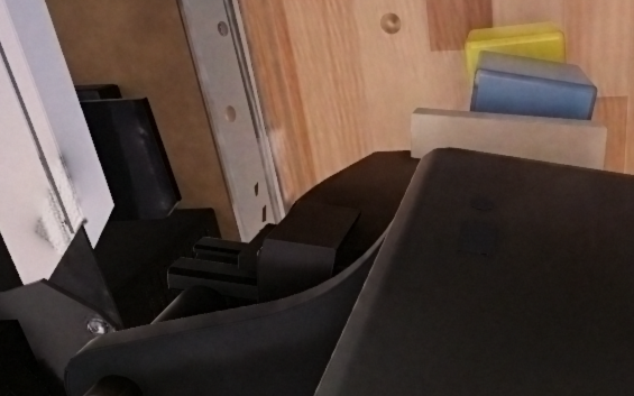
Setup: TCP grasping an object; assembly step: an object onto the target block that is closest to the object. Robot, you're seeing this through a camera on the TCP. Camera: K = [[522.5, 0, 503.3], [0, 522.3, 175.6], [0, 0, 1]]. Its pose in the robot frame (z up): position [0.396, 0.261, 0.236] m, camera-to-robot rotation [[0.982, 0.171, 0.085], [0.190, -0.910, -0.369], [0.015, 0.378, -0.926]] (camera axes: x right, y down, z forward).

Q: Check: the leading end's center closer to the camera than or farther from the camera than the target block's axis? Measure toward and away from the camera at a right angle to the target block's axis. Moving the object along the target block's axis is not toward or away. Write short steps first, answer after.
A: Leading end at (504,203), target block at (516,195)
Gap along the axis ≈ 5.4 mm
Pushed straight on, it lands at (504,193)
Its miss has a component of 2.4 px closer to the camera
Scale that way ≈ 3.62 px/mm
Offset = 2.4 / 3.62 = 0.7 mm
Answer: closer

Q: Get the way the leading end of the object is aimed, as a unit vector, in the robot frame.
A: [0.01, -0.12, -0.99]

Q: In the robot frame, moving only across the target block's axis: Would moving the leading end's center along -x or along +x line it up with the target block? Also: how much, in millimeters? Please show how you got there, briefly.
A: Move right ≈ 3.0 mm, along [0.97, 0.25, 0.00]
Move farther from the camera ≈ 0.7 mm, along [0.25, -0.97, 0.00]
x: 3.0 × 0.97 + 0.7 × 0.25 = 3.1 mm
Answer: 3.1 mm +x

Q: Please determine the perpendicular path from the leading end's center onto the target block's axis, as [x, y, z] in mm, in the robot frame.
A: [3.1, 0.1, 0.0]

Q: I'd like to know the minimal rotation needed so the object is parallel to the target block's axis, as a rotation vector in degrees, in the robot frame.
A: [7, 0, 0]

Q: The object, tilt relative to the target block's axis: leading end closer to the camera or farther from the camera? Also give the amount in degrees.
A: 7° farther

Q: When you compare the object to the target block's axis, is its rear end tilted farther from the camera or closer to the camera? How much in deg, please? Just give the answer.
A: 7° closer

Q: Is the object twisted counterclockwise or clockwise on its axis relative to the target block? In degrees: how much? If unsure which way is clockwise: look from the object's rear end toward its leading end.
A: 6° counterclockwise

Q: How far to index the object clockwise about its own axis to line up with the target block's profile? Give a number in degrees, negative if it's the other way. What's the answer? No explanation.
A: 6

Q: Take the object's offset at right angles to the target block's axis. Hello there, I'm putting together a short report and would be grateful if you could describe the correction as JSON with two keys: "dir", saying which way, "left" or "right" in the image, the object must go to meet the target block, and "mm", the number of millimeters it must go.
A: {"dir": "right", "mm": 3.0}

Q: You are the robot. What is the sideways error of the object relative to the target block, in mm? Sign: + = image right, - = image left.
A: -3.0 mm
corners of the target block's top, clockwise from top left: (474,67), (600,87), (550,301), (443,287)
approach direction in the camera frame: [-0.01, -0.38, 0.93]
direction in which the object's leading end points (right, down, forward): [-0.03, -0.26, 0.96]
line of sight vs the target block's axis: 24°
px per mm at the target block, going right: 4.0
